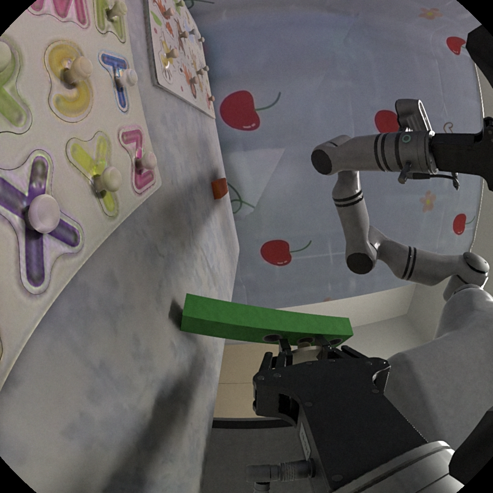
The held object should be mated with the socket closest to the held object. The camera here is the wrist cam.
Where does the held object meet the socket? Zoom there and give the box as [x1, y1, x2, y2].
[280, 290, 380, 390]
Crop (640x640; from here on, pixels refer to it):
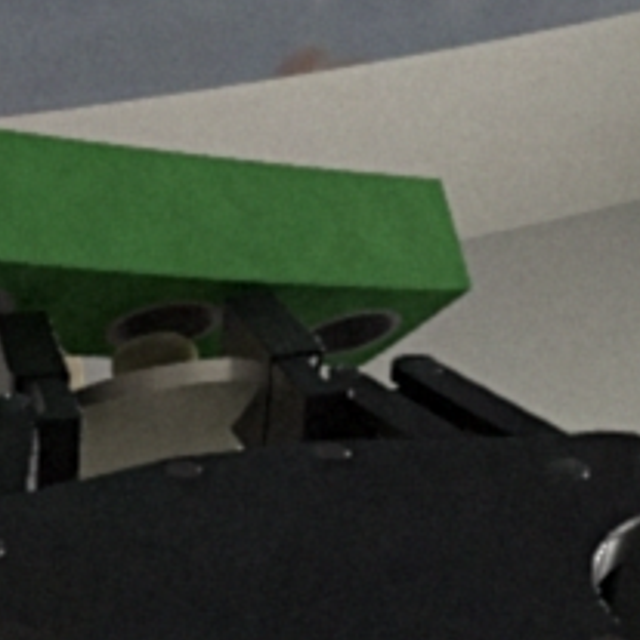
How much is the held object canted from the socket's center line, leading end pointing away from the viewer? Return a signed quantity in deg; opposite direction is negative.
0
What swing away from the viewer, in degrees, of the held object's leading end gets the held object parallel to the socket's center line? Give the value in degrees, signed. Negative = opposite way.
0
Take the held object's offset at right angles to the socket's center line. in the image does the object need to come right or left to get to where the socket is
right
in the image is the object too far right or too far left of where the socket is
too far left
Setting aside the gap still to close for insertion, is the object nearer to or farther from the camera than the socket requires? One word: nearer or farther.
nearer
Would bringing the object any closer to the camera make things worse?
Yes
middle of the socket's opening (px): [164, 326]
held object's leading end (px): [150, 340]
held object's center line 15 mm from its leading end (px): [164, 436]
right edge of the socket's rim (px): [215, 316]
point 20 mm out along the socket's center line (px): [183, 452]
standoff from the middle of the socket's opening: 3 mm
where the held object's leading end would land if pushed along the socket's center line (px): [148, 324]
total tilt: 0 degrees
